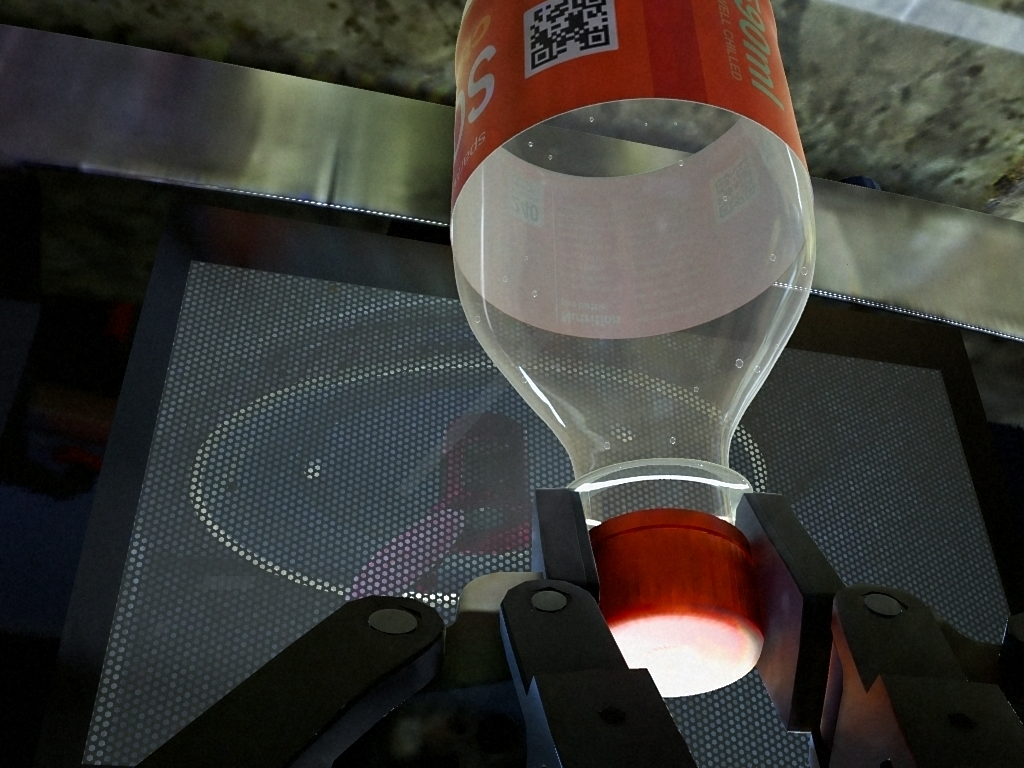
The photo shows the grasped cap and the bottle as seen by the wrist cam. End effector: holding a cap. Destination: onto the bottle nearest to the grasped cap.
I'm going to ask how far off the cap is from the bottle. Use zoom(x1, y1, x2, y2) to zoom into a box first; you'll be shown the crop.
zoom(480, 380, 830, 730)
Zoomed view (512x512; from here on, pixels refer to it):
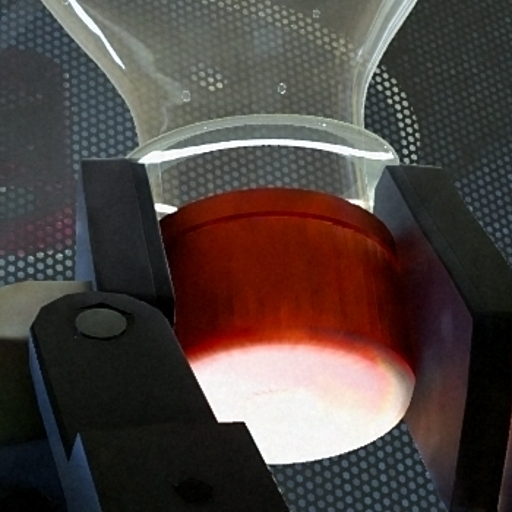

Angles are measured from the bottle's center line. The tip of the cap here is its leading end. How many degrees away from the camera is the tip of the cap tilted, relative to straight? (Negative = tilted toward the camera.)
11°

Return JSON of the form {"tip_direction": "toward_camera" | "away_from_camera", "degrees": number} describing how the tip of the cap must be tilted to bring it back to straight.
{"tip_direction": "toward_camera", "degrees": 11}

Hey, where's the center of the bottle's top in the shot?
(255,193)

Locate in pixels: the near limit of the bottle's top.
(249,127)

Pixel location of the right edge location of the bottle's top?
(403,182)

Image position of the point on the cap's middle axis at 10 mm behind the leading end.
(270,346)

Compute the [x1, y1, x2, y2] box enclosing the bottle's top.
[111, 127, 402, 249]

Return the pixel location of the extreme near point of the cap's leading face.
(255,188)

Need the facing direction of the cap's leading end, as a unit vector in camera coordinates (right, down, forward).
[0.02, -0.73, 0.68]

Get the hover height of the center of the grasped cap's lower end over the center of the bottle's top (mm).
8.9

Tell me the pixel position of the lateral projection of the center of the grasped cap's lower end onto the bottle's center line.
(262,267)

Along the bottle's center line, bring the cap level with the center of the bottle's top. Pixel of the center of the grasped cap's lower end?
(255,192)
